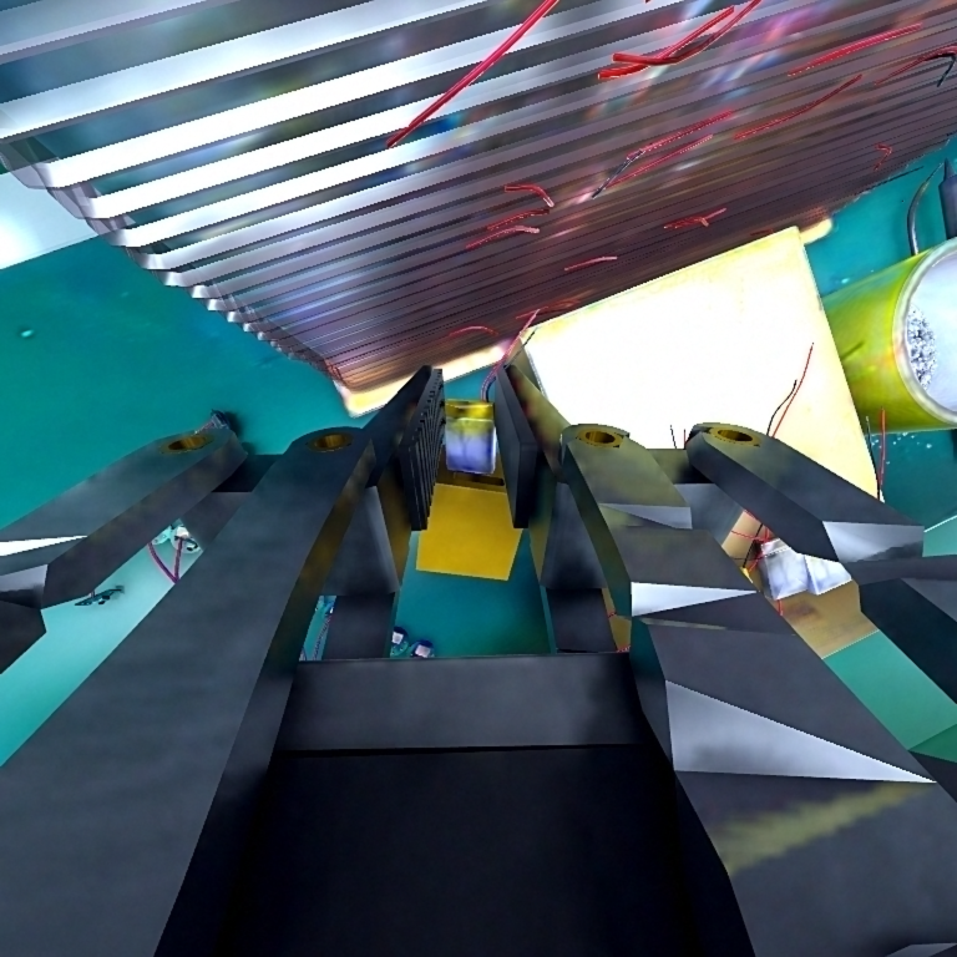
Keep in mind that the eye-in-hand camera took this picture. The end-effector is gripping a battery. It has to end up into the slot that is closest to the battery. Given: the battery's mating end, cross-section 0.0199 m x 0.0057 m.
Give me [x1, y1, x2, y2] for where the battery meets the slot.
[340, 280, 600, 540]
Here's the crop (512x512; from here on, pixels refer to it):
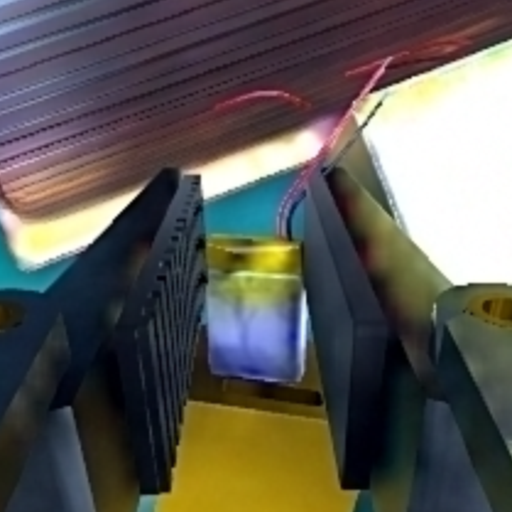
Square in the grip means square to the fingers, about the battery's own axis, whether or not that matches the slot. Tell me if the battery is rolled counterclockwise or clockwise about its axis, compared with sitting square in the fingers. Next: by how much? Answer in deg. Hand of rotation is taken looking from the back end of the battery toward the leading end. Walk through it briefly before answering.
Across its leading end, its midline runs from (213, 370) to (302, 379)
Square in the fingers, that would run from (210, 375) to (303, 374)
So it's rolled about 15° clockwise
So: clockwise, 15°
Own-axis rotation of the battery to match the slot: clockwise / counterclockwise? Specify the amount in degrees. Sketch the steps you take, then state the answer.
Across its leading end, its midline runs from (213, 370) to (302, 379)
Matched to the slot, that would run from (210, 375) to (303, 374)
So it's rolled about 14° clockwise
So: counterclockwise, 14°
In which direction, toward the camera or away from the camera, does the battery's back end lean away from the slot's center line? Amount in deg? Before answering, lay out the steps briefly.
If it were straight, the battery would be seen about 65° from end-on
It's seen about 63° from end-on
Its back end leans 65 - 63 = 2° toward the camera, so its leading end points away from the camera
So: toward, 2°
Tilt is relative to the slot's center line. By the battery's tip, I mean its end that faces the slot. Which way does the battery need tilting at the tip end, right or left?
Left
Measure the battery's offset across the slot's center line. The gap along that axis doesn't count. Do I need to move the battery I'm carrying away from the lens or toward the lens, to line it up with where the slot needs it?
I need to move it toward the lens.
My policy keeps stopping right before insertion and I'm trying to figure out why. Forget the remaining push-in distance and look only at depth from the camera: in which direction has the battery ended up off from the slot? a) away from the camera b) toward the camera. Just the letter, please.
a
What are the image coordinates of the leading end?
(257, 375)
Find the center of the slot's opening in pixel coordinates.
(272, 392)
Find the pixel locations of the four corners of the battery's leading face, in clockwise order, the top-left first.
(216, 365), (305, 374), (300, 385), (208, 375)
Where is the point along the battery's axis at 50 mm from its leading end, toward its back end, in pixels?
(251, 116)
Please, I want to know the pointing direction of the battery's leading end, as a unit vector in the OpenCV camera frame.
[0.01, 0.88, 0.48]
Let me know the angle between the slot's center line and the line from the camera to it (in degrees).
63°
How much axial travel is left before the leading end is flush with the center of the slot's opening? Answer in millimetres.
1.7 mm
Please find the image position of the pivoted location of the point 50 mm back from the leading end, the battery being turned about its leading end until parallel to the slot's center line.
(302, 120)
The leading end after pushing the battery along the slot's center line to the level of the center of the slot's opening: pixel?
(255, 382)
